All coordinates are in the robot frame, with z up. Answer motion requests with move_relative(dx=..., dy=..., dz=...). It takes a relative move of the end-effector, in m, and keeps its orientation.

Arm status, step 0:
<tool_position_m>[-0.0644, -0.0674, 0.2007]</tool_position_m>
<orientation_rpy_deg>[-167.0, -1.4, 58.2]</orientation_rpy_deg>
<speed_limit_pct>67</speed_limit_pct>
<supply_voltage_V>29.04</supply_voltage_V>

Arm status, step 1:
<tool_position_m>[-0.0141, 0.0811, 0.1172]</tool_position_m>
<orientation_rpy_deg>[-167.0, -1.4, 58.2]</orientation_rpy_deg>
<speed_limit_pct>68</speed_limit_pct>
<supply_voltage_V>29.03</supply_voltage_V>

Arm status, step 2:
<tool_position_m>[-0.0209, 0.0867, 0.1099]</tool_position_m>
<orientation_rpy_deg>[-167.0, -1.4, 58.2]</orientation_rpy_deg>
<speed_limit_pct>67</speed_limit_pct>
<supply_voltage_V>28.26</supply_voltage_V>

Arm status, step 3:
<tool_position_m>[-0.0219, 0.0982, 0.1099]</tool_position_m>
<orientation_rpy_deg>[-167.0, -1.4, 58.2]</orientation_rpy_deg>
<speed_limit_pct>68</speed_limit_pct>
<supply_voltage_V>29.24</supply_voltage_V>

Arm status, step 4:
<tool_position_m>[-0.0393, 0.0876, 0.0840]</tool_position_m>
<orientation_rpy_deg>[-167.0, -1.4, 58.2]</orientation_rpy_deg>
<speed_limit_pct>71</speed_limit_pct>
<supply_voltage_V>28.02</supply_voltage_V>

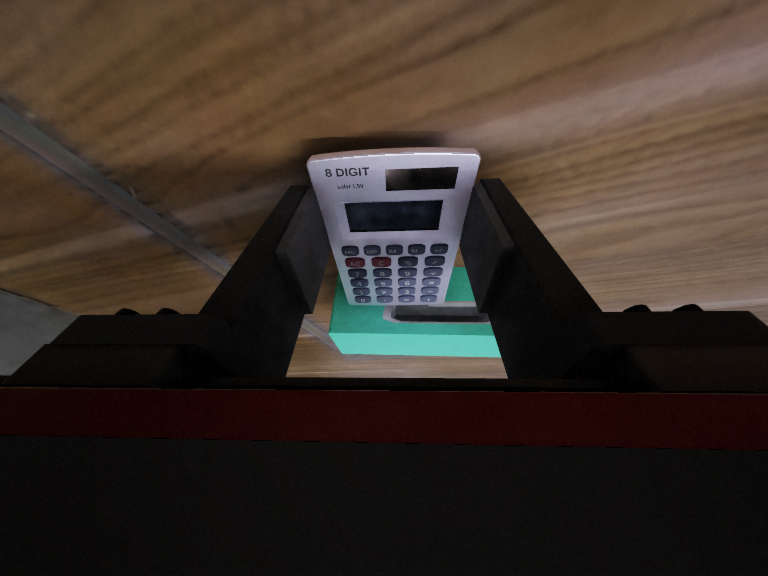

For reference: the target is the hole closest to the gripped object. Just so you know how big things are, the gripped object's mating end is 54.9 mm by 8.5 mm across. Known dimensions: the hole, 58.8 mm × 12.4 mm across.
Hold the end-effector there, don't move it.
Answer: move_relative(dx=0.0000, dy=0.0000, dz=0.0000)
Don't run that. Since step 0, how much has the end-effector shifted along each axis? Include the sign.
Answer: [0.0251, 0.1550, -0.1167]
